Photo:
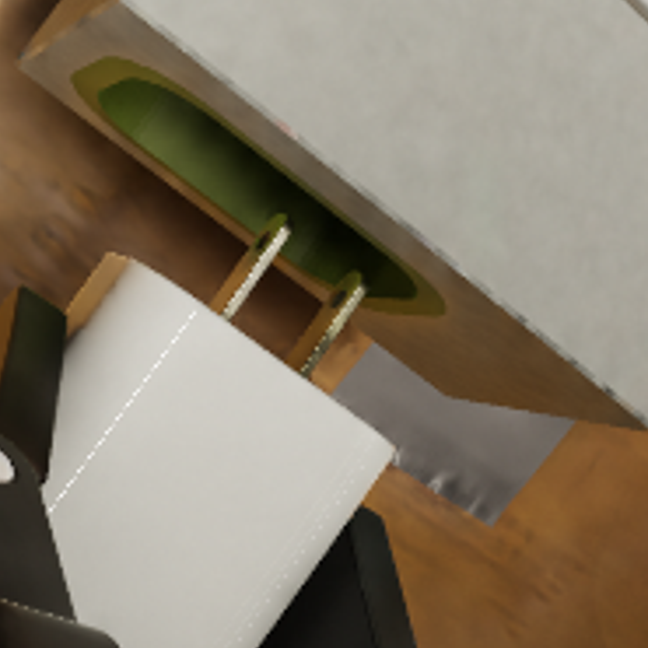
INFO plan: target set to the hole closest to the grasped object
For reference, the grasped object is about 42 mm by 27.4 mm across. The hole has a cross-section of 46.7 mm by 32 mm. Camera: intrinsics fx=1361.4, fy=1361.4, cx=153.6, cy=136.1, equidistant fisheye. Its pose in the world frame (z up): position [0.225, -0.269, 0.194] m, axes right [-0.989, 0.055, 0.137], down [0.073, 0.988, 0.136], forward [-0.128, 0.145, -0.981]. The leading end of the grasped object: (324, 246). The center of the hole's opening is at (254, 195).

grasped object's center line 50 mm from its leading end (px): (94, 571)
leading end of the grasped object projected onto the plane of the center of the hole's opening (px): (328, 239)
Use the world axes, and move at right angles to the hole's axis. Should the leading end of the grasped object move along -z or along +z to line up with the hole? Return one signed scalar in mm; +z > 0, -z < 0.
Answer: -5.3
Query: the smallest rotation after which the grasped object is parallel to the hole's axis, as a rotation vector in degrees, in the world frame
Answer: [4, -3, 0]
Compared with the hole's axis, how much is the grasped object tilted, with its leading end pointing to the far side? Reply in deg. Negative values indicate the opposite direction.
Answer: -5
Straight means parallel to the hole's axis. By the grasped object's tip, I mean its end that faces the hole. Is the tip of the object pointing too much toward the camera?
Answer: Yes
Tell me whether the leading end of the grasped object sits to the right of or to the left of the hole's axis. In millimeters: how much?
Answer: right, 11.0 mm
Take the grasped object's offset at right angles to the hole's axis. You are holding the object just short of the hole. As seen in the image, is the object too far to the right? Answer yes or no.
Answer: Yes
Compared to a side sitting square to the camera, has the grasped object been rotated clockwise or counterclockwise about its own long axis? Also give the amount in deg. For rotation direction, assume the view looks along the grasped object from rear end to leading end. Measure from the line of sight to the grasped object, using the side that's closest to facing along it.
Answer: clockwise, 20°
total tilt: 5°
